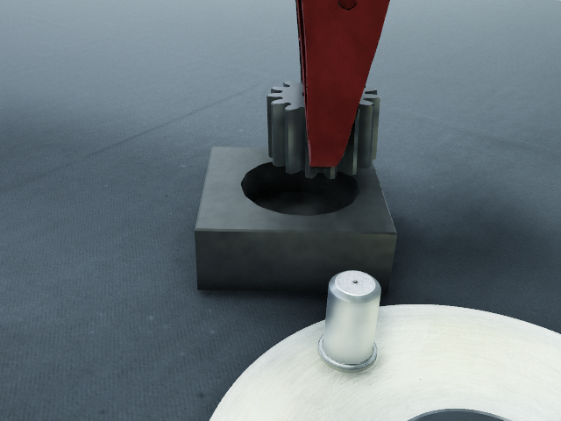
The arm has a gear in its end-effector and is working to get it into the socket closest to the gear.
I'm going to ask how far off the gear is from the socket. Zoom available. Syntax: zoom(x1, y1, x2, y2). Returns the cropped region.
zoom(210, 30, 460, 280)
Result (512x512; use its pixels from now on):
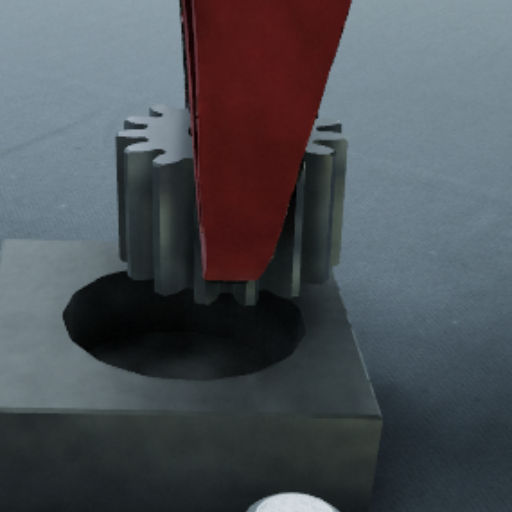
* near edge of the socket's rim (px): (178, 380)
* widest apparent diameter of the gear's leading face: 218 px
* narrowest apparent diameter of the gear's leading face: 94 px
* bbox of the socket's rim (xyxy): [63, 264, 304, 379]
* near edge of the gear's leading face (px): (227, 309)
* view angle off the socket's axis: 62°
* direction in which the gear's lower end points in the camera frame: [0.02, 0.86, 0.51]
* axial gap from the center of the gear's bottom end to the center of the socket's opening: 5.3 mm
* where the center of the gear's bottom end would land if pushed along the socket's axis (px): (227, 282)
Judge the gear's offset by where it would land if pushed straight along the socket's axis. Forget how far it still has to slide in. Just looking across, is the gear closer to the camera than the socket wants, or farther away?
farther away
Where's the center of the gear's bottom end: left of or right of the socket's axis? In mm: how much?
right, 7.7 mm
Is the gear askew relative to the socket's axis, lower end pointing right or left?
right
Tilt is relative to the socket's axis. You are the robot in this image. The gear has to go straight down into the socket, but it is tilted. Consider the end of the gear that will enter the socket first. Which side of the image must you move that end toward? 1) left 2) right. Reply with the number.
1
